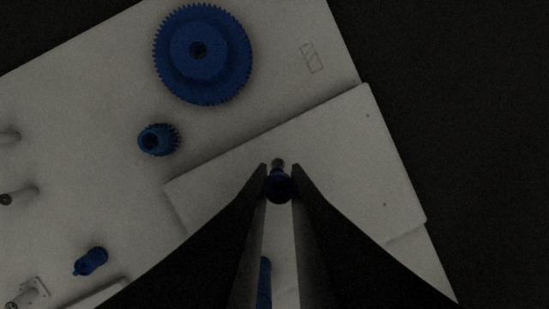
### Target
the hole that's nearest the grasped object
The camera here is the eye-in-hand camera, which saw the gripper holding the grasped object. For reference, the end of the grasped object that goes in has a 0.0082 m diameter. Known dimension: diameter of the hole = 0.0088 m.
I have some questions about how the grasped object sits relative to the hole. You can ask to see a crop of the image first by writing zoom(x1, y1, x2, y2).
zoom(230, 140, 330, 240)
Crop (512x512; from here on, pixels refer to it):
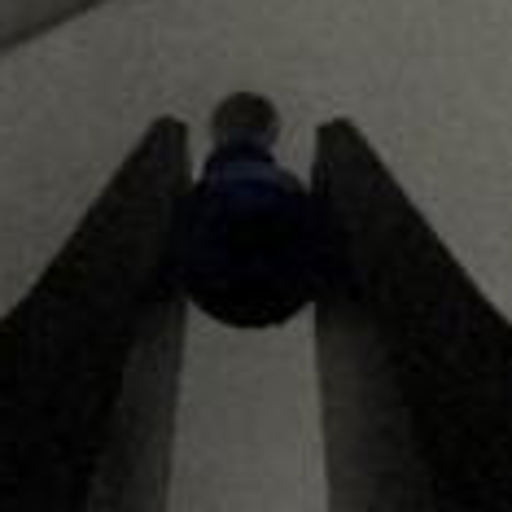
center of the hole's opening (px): (244, 127)
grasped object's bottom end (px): (240, 176)
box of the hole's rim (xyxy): [209, 92, 279, 161]
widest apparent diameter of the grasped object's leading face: 78 px
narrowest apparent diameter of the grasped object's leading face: 74 px
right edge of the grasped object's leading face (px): (279, 176)
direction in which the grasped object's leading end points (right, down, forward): [-0.02, -0.13, 0.99]
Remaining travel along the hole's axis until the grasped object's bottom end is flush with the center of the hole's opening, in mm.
Hard to tell from nearly end-on: probably 17 to 34 mm. A look from the side would help.
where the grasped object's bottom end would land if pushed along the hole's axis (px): (231, 128)
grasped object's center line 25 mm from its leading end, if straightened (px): (251, 237)
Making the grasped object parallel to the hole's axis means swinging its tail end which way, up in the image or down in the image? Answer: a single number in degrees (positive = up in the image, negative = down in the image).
0
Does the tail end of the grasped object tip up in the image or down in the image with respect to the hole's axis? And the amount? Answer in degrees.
0°
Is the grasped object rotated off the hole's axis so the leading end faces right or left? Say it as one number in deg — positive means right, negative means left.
0
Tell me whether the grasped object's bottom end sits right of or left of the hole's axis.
left
